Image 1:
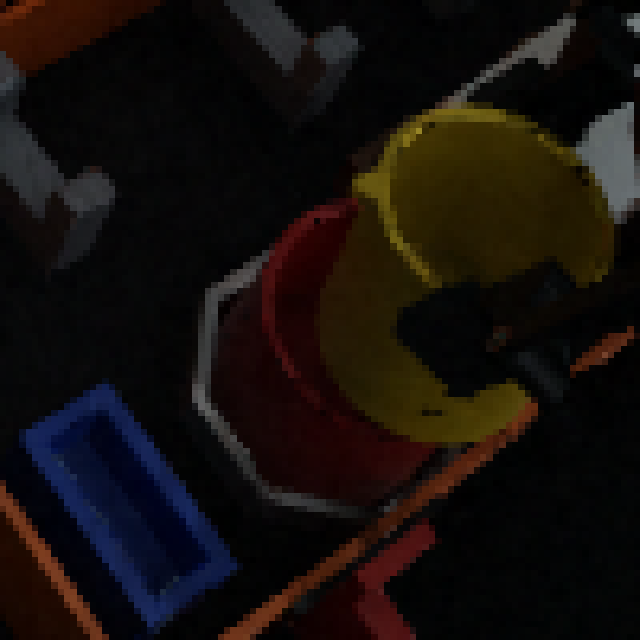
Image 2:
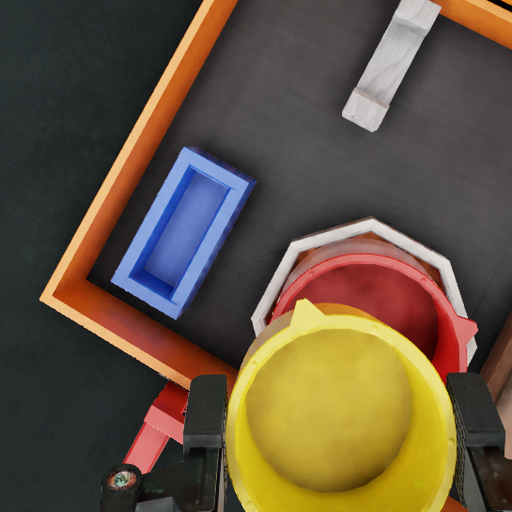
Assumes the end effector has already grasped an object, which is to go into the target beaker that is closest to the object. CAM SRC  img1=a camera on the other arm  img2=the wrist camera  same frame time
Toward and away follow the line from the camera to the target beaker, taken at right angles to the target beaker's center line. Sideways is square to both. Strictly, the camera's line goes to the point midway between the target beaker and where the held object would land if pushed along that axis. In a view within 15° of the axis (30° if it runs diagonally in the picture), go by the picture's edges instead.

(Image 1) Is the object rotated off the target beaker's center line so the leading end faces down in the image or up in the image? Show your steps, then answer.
Leading end at x=428, y=339
30 mm back along its center line: x=476, y=250
If it were straight, that would be at x=491, y=268
The difference has a component of 22.4 px up in the image
At about 5.27 px/mm, that's 22.4 / 5.27 = 4.3 mm
Its rear end leans asin(4.3 / 30) = 8° that way, so its leading end points down in the image
Answer: Down
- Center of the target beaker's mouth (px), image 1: x=384, y=316
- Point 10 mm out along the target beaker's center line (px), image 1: x=403, y=294
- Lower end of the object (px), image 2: x=327, y=399
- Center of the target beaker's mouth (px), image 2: x=364, y=356
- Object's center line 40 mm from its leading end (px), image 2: x=339, y=433
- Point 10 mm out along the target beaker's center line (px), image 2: x=366, y=366
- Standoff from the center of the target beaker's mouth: 14.7 mm
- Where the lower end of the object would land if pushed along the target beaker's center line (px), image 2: x=328, y=383
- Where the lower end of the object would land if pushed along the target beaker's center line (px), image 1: x=400, y=371

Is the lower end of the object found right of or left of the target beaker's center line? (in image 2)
Left

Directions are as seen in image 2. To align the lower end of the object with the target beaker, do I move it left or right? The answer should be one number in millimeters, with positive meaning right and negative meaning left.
10.2

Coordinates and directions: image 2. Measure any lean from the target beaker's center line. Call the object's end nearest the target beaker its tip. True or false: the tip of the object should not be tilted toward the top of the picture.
False

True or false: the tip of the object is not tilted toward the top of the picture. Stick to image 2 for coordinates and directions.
True
